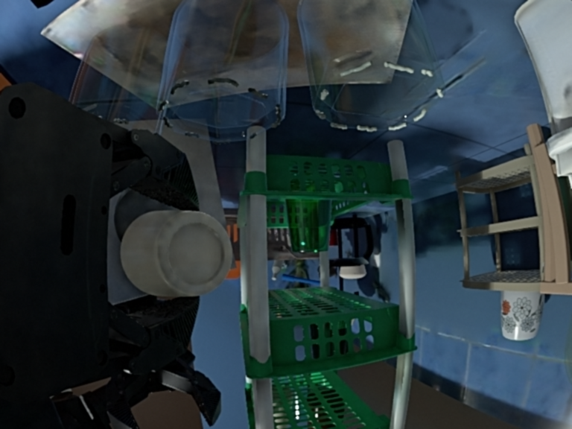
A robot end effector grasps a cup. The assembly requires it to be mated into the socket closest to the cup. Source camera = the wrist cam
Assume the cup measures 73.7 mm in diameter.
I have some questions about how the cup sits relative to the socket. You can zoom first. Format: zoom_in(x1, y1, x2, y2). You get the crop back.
zoom_in(40, 130, 270, 360)
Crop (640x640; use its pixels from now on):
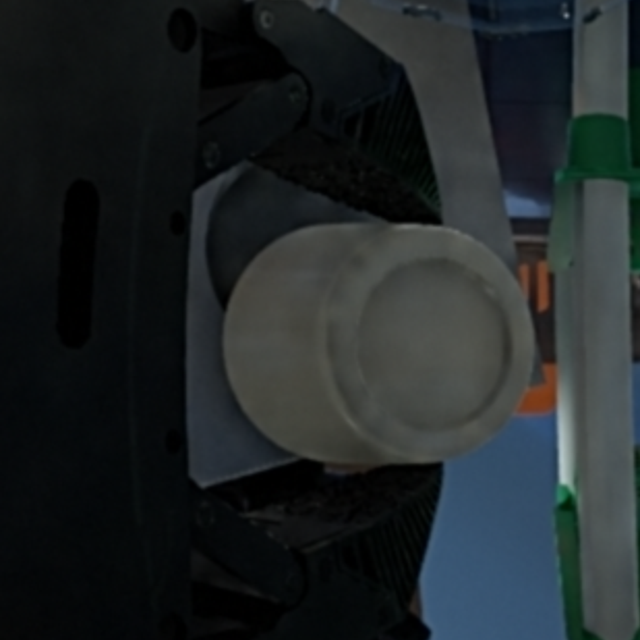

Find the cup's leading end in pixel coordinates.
(337, 343)

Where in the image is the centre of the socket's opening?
(320, 245)

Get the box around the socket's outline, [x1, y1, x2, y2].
[206, 129, 429, 365]

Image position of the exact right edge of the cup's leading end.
(442, 349)

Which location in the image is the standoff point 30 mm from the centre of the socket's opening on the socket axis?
(337, 232)

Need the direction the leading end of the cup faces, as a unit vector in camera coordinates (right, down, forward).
[-0.67, 0.13, 0.73]

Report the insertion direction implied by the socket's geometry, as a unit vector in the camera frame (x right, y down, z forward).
[-0.62, 0.14, 0.78]

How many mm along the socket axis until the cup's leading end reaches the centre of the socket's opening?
Unclear when looking along the axis: roughly 0 to 17 mm. A side view would settle it.

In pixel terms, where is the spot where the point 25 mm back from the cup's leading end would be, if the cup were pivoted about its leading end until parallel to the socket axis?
(354, 343)

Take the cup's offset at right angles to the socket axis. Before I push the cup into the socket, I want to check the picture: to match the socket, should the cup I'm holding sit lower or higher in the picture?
higher

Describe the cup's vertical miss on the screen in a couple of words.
Too far down

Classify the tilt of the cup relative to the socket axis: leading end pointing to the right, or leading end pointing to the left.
Left

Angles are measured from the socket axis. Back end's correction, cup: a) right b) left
b

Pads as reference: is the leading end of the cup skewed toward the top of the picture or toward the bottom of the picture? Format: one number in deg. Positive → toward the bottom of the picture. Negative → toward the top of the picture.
0

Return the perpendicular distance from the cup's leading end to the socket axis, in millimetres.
31.7
